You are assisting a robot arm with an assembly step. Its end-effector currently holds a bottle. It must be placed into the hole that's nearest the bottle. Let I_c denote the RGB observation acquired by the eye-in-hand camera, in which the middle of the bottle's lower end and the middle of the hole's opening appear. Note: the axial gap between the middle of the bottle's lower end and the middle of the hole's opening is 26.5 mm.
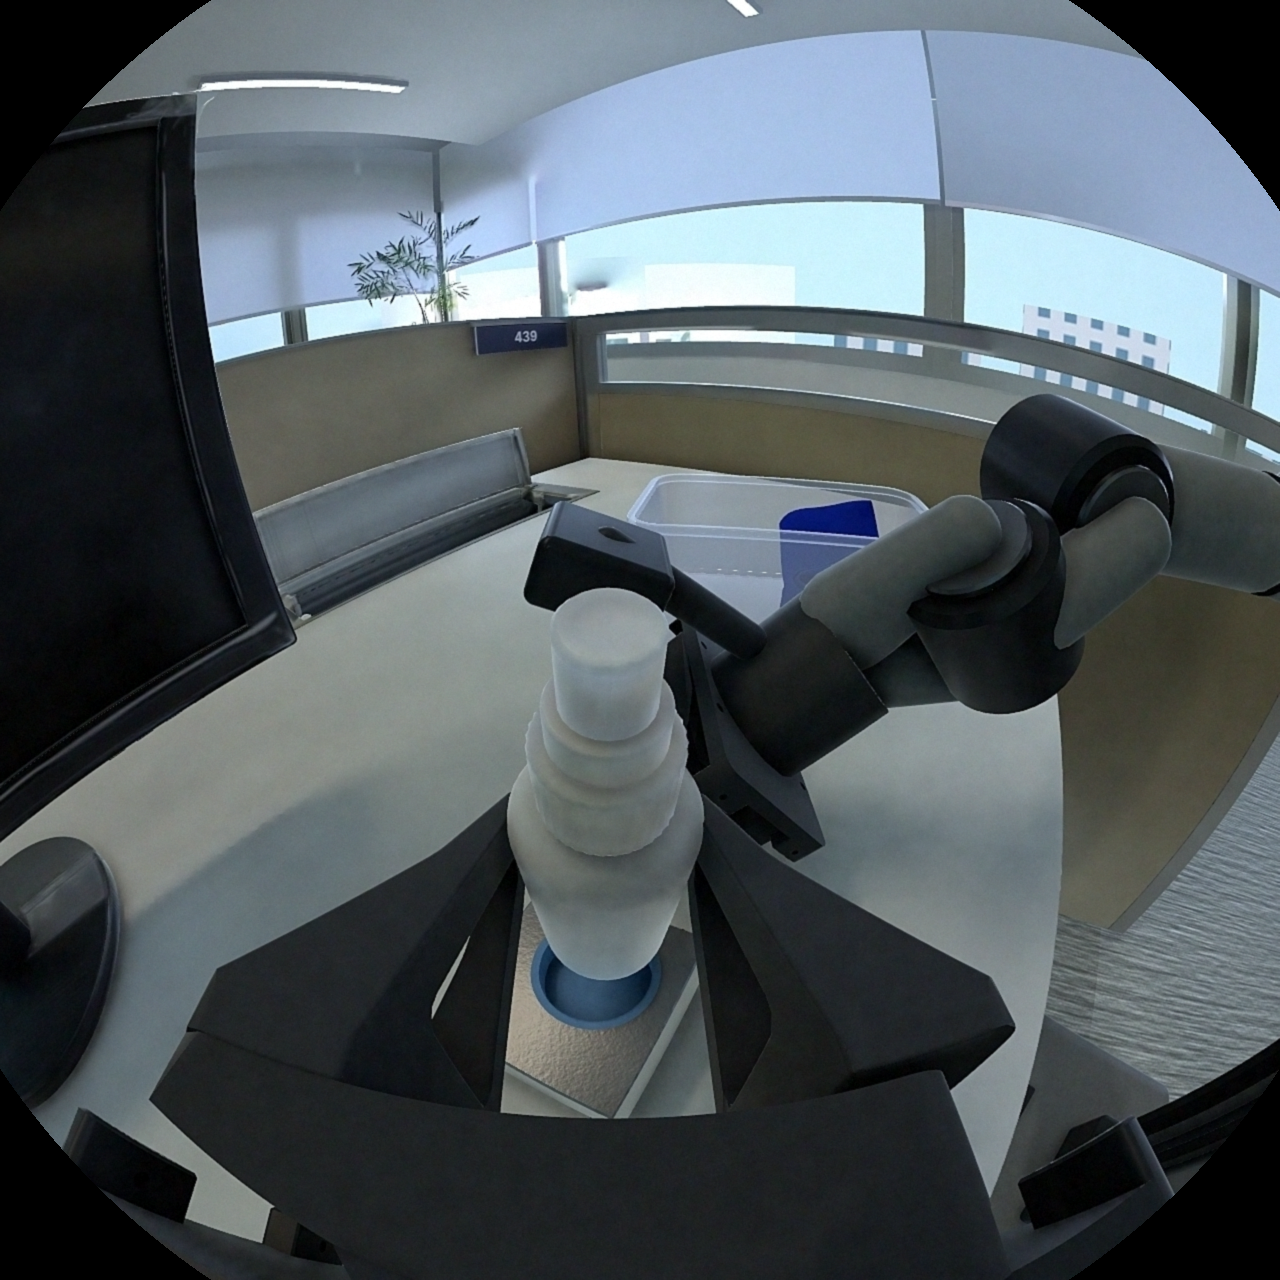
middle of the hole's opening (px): (595, 970)
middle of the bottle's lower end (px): (604, 925)
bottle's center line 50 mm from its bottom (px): (605, 866)
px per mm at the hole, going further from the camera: 2.6
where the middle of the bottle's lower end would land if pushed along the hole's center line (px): (611, 959)
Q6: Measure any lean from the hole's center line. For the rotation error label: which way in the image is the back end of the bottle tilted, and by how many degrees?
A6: Right, 2°
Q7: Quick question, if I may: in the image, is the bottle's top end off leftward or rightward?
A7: It is off 2° rightward.
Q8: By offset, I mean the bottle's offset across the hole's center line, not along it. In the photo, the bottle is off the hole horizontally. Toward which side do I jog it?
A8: The left side
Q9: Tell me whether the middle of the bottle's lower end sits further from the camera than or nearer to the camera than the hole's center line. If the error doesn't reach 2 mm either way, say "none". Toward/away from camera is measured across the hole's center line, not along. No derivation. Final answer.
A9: further
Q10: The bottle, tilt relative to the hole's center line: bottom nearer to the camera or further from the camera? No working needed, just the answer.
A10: further
